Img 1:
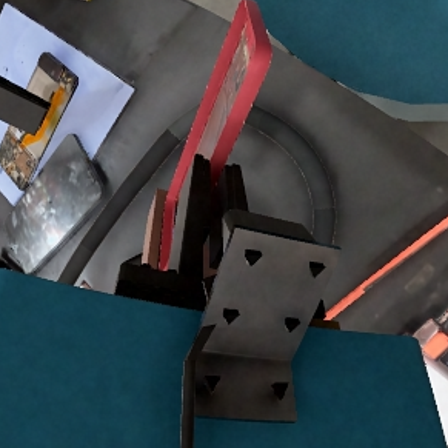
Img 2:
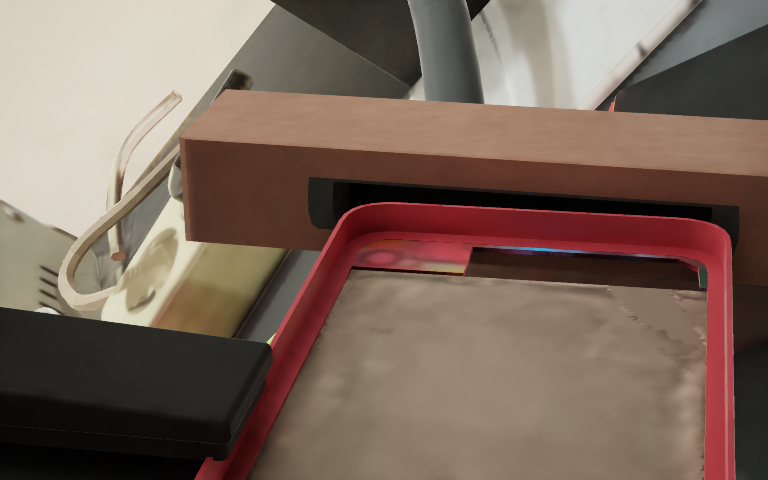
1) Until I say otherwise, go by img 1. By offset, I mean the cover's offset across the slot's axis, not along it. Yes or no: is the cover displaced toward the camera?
No
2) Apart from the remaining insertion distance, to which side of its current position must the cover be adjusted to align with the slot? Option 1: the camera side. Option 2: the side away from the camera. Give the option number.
1
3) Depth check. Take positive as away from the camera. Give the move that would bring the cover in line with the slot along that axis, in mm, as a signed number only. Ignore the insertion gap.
-4
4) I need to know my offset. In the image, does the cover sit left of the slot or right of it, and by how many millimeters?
Left of it, 4 mm
